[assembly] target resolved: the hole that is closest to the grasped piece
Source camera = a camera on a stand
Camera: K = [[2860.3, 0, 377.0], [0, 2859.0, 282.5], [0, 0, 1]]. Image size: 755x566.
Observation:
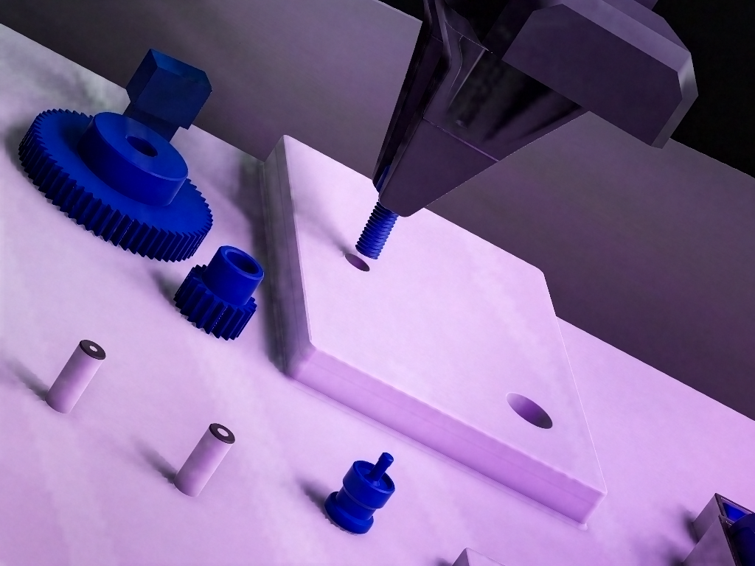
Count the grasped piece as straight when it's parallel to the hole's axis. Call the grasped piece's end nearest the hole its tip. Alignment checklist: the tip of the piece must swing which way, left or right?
left
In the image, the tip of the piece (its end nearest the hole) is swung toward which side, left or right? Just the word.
right
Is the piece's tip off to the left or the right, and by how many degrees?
The right, 7°
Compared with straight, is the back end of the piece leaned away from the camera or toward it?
Away from the camera
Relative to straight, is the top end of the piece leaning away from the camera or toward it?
It leans 3 degrees away from the camera.
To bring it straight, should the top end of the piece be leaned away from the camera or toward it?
Lean it 3 degrees toward the camera.
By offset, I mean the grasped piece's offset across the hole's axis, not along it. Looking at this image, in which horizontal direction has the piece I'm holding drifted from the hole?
To the right.
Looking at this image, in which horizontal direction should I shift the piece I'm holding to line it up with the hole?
To the left.
